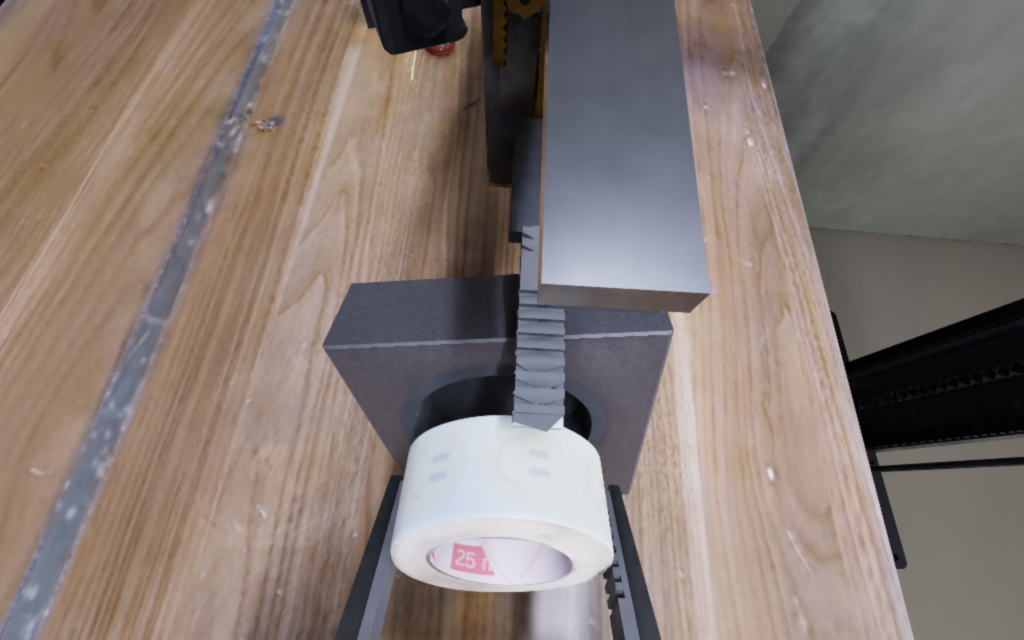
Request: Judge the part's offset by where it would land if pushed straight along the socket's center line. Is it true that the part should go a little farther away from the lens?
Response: Yes
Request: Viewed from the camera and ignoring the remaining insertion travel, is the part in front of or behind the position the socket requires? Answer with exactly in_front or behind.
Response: in_front
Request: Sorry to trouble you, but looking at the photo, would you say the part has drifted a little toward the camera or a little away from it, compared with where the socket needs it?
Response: toward
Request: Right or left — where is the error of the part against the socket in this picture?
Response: Right
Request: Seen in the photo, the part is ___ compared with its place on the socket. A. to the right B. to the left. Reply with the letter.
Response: A
